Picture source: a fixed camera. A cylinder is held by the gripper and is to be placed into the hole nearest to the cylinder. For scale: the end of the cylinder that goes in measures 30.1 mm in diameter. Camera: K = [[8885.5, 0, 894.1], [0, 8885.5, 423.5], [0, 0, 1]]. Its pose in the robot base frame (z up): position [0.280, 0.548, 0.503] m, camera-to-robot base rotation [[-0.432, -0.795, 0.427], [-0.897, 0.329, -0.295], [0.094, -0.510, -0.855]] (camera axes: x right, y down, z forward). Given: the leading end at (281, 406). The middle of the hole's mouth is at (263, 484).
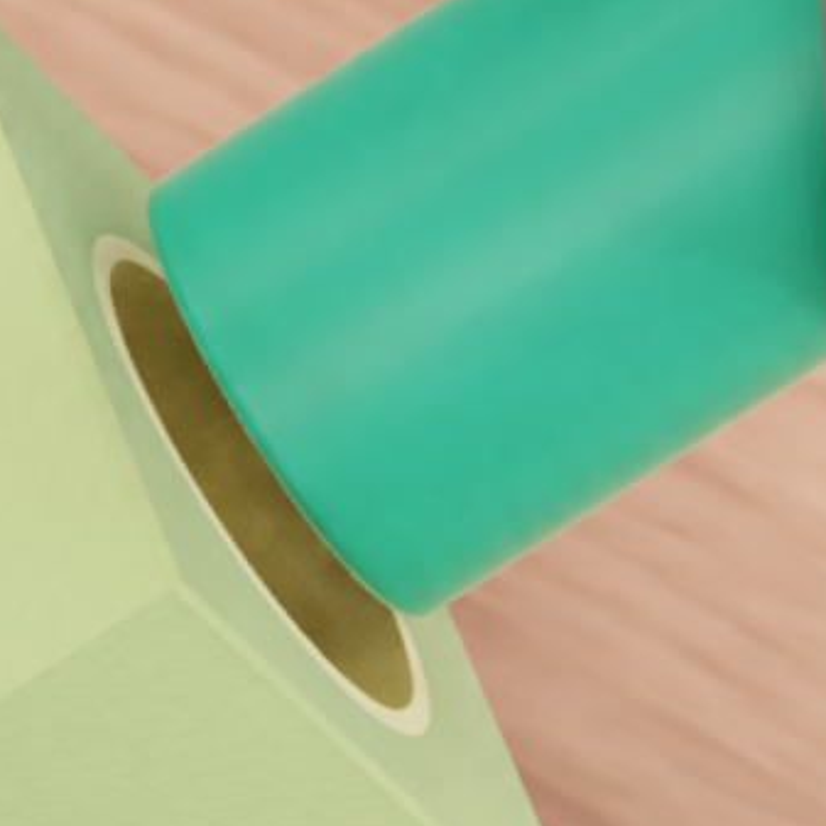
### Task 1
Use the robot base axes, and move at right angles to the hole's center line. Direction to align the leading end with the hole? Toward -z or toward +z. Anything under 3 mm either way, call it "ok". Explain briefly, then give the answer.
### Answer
Move toward the bottom of the picture ≈ 3.2 mm, along [-0.89, -0.22, -0.41]
Move further from the camera ≈ -2.0 mm, along [0.46, -0.42, -0.78]
z: 3.2 × -0.41 + -2.0 × -0.78 = 0.2 mm
=> ok

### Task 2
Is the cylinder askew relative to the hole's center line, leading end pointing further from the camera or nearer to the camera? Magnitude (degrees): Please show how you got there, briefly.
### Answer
If it were straight, the cylinder would be seen about 78° from end-on
It's seen about 80° from end-on
Its rear end leans 80 - 78 = 2° further from the camera, so its leading end points nearer to the camera
=> Nearer, 2°

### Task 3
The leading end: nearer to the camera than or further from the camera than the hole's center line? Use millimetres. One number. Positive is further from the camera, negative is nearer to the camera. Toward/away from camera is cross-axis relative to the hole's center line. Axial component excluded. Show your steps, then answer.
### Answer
Leading end at (281, 406), hole at (263, 484)
Gap along the axis ≈ 3.0 mm
Pushed straight in, it lands at (238, 433)
Its miss has a component of 7.2 px further from the camera
Scale that way ≈ 3.54 px/mm
Offset = 7.2 / 3.54 = 2.0 mm
=> +2.0

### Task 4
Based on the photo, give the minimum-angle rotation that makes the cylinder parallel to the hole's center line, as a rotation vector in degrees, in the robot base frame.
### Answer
[-2, 0, 0]

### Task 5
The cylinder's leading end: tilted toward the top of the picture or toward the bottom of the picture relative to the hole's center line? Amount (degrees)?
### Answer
Up, 1°
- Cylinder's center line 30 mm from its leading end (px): (717, 135)
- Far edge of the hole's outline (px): (307, 454)
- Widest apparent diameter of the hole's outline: 532 px
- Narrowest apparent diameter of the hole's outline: 110 px
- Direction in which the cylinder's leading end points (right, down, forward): [-0.85, 0.52, 0.12]
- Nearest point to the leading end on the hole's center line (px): (306, 456)
